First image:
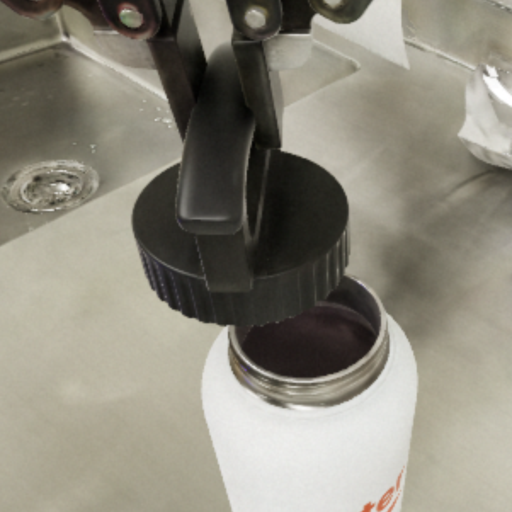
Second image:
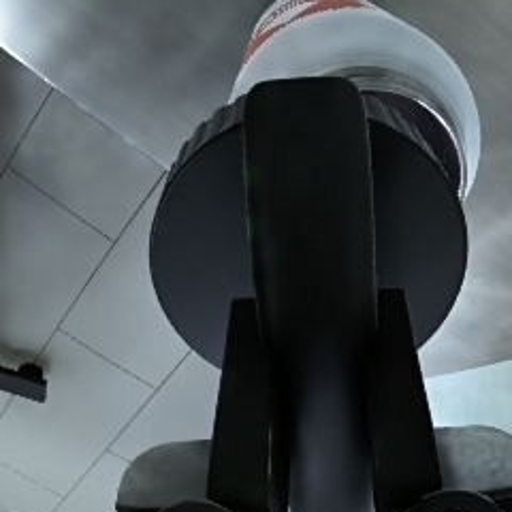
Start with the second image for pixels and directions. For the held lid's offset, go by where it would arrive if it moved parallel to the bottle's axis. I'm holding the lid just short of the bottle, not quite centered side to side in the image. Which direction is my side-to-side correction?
Rightward.
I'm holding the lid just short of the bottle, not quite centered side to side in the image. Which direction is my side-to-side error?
Leftward.
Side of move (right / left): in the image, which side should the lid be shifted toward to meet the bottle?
Right
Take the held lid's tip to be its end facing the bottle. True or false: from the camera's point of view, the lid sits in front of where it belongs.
True
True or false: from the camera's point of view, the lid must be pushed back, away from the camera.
True
